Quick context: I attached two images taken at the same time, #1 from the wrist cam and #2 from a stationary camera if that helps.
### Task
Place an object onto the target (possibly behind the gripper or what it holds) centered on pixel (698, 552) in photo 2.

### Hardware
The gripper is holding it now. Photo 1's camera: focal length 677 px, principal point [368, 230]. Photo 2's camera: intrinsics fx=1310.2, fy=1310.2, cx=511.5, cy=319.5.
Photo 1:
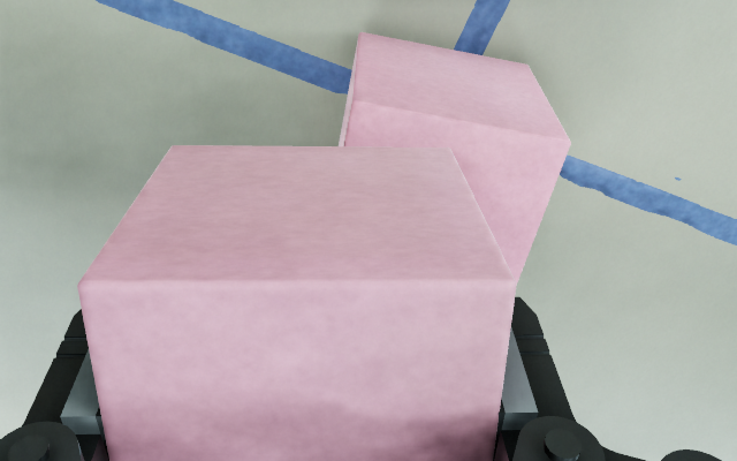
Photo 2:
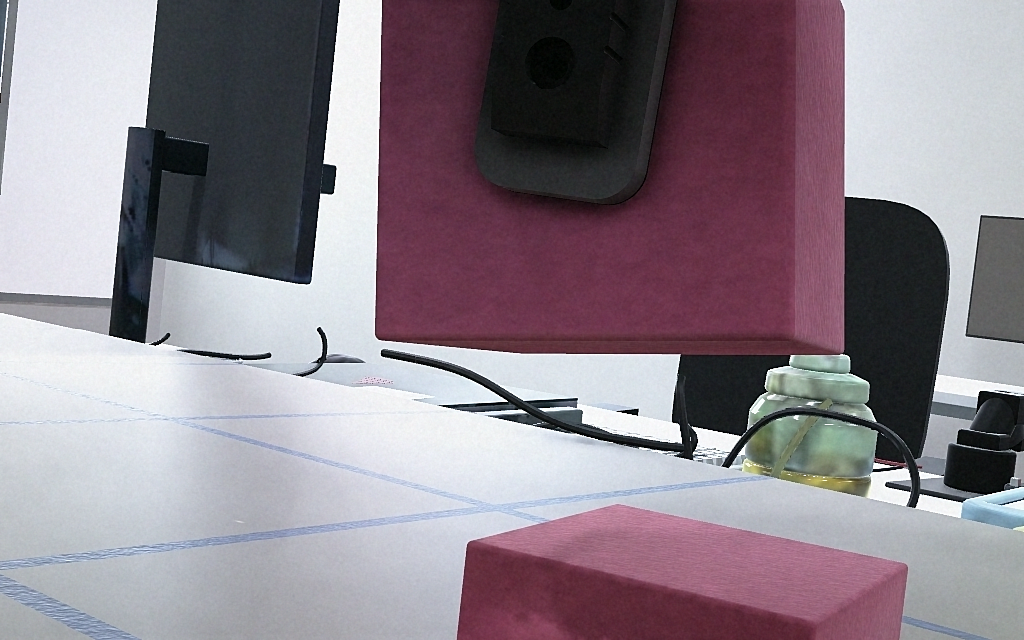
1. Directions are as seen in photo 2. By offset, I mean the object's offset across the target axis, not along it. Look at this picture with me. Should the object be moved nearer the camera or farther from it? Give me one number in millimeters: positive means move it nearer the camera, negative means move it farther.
-28.4 mm
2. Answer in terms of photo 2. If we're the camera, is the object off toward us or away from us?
toward us
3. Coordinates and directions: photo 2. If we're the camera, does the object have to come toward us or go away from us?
away from us
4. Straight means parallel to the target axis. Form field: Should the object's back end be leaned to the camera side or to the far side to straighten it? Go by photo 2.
The back end should be leaned 5° to the camera side.
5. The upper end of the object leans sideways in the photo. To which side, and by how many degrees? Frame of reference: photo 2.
Left, 6°
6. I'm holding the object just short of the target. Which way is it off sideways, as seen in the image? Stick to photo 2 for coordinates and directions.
Left.
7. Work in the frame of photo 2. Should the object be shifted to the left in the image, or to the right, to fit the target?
It should be shifted to the right.
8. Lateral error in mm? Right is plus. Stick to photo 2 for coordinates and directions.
-14.6 mm
